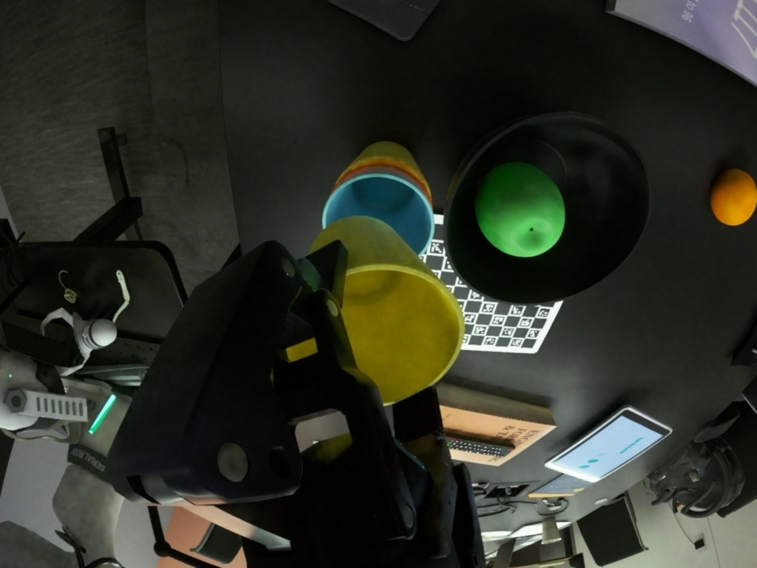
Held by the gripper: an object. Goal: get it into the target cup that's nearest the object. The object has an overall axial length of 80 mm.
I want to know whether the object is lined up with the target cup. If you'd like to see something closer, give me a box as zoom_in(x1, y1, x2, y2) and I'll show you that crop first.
zoom_in(240, 100, 540, 400)
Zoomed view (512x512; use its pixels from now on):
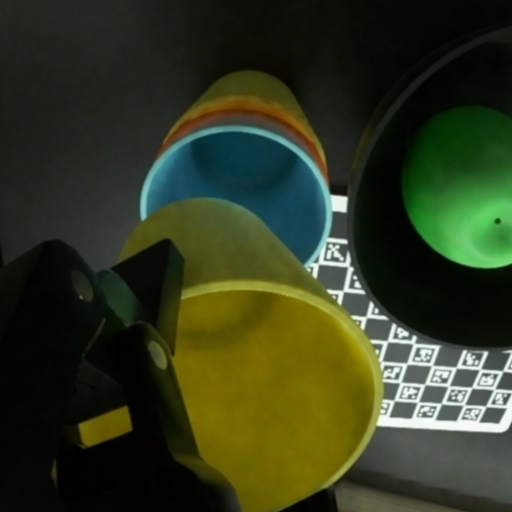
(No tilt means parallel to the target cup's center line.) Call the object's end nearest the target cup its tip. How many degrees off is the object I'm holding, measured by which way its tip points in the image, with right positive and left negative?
-10°
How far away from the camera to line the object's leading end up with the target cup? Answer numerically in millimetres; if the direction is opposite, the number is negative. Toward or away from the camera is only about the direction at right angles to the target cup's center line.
-3.7
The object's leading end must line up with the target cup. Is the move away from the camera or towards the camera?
towards
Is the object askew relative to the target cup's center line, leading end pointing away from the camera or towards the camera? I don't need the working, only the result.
away
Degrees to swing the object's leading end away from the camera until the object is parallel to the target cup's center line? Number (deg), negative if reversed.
-9
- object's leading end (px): (199, 273)
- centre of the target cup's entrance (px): (235, 216)
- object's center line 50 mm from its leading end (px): (215, 353)
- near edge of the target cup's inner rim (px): (250, 132)
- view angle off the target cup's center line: 29°
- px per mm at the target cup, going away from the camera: 2.2
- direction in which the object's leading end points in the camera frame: [-0.14, -0.51, 0.85]
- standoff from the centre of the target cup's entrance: 38.1 mm
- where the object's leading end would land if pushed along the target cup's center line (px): (210, 220)
